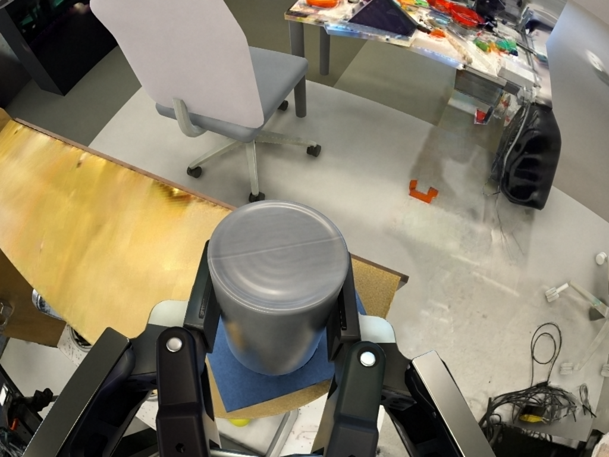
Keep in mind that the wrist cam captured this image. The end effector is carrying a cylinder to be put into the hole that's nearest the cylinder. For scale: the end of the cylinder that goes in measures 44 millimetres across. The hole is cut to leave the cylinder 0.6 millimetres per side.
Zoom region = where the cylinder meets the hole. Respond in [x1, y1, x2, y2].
[130, 180, 360, 410]
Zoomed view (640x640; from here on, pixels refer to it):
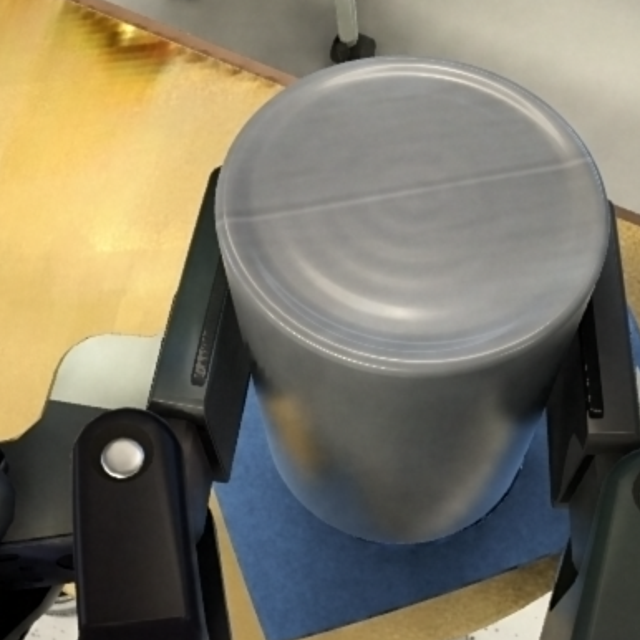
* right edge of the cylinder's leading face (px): (525, 428)

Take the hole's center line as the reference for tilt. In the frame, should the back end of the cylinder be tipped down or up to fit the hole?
down

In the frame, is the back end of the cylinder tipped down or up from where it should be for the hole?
up
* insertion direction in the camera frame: [0.03, 0.40, 0.92]

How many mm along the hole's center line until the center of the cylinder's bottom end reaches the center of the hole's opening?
Can't tell exactly from nearly end-on: about 0 to 14 mm. A side view would help.
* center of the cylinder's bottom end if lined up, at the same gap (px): (394, 419)
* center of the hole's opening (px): (401, 423)
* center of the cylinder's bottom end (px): (396, 420)

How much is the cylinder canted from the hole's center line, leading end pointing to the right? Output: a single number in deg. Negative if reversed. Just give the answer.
-9

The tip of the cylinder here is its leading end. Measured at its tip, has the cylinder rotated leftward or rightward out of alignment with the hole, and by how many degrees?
Leftward, 9°
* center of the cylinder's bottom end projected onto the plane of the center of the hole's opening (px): (403, 424)
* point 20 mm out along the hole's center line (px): (385, 414)
